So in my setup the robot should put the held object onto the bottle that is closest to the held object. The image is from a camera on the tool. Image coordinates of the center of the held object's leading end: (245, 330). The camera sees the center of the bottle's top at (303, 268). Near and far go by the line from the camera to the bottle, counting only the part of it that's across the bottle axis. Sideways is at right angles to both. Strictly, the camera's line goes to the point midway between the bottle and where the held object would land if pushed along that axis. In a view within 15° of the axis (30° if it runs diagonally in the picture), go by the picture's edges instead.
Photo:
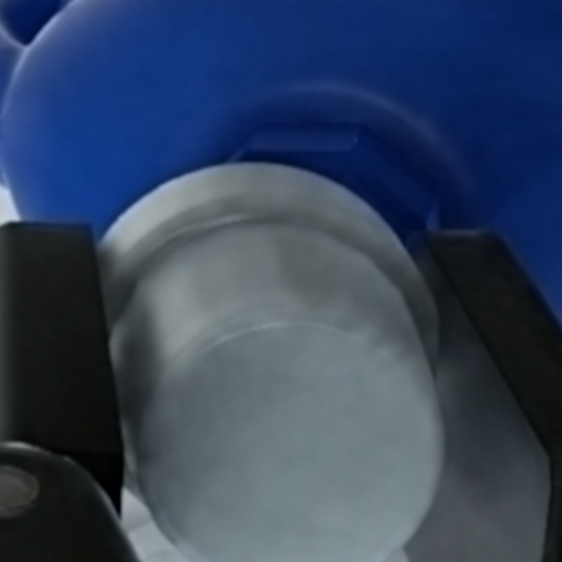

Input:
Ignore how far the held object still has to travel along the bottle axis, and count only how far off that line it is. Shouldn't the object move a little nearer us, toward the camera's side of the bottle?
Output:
Yes

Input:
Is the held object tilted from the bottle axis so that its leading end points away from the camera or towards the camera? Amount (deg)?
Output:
away, 8 degrees

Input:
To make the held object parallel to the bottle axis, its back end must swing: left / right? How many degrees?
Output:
left, 14 degrees

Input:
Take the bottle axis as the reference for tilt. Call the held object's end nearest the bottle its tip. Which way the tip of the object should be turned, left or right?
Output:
It should be turned to the right.

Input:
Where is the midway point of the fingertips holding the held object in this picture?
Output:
(236, 352)

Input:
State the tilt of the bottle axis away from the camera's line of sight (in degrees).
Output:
20 degrees

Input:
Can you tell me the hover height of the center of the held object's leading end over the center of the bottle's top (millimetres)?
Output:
12.9 mm

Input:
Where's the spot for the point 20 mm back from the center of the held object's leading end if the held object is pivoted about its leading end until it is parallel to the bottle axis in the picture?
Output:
(192, 436)
